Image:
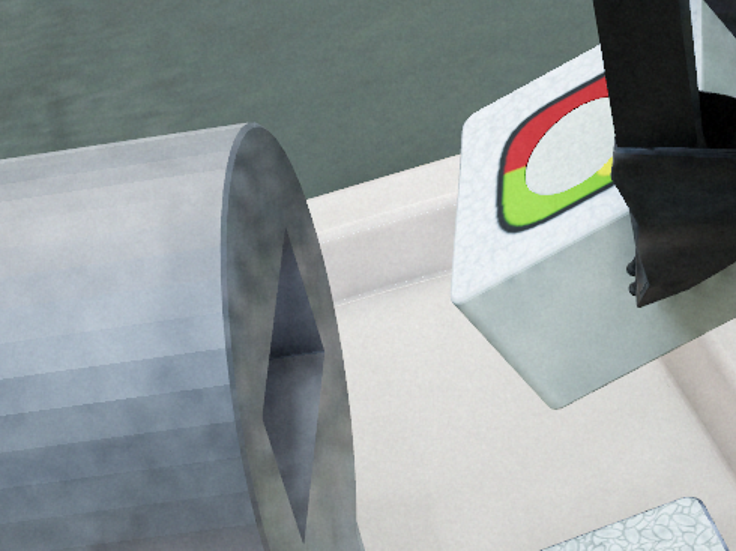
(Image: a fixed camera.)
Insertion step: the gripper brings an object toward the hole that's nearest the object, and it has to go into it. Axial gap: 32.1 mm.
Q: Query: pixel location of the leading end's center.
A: (503, 265)

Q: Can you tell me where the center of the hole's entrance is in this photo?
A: (294, 383)

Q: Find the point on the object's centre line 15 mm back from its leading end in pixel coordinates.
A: (601, 213)

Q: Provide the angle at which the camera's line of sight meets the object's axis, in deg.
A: 67°

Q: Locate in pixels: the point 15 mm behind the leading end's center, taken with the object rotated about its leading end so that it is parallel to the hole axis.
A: (621, 249)

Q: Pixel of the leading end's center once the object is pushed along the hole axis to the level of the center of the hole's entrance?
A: (255, 301)

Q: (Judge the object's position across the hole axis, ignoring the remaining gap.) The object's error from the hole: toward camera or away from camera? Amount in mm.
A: Toward camera, 16 mm.

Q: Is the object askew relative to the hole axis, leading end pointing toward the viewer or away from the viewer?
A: Away

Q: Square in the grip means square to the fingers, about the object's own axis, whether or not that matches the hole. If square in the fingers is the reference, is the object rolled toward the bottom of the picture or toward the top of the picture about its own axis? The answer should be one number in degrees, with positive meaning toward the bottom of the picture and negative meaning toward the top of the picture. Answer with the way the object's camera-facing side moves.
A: 1

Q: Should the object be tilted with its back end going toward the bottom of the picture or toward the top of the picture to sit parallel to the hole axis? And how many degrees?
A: Down, 18°

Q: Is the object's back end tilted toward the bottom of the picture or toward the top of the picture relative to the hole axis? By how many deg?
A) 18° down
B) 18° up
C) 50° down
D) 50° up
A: B

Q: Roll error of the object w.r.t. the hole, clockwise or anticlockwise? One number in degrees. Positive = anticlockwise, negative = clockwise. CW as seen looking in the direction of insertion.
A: 0

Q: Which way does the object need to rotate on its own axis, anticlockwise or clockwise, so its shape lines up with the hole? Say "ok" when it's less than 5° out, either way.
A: ok

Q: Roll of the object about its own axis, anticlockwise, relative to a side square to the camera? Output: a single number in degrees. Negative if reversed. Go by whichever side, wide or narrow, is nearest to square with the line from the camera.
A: 33

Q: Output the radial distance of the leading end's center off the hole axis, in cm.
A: 2.0 cm

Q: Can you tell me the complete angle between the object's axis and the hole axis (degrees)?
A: 24°
